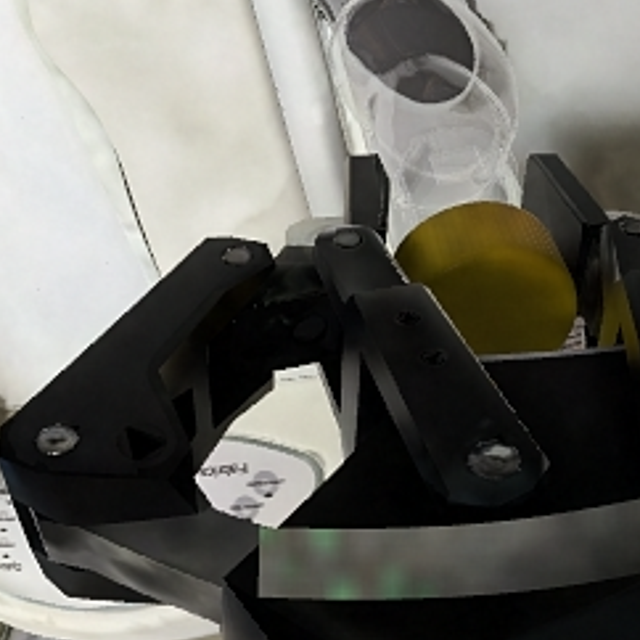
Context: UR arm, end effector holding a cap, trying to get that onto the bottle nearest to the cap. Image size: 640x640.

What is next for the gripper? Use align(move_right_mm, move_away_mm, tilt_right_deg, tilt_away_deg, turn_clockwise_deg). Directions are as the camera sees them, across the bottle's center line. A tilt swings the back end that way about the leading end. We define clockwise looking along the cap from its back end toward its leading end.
align(2.8, 8.7, -1, 2, 0)
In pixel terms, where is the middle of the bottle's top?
(469, 223)
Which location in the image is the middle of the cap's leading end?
(472, 275)
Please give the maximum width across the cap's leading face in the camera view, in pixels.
174 px
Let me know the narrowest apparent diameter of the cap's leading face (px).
136 px
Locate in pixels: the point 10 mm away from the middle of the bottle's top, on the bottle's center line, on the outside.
(477, 247)
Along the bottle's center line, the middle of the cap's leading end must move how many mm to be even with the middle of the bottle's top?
29.6 mm
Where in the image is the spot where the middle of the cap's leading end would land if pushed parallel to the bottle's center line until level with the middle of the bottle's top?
(448, 198)
